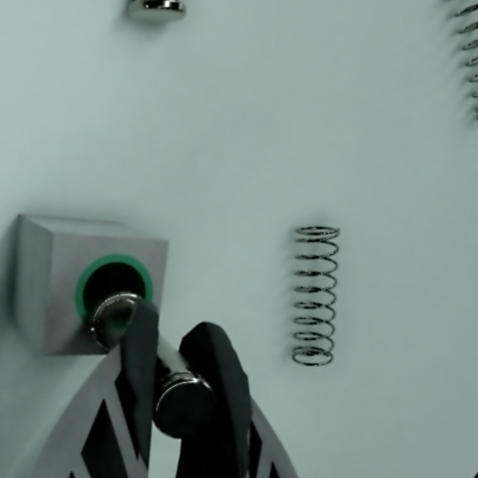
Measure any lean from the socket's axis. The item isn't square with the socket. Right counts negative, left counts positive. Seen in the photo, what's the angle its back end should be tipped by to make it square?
-10°
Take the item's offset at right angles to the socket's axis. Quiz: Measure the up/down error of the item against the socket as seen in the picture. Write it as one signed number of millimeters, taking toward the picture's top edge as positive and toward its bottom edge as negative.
-6.1 mm
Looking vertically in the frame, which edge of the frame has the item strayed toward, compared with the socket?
The bottom edge
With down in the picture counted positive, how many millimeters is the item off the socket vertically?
6.1 mm
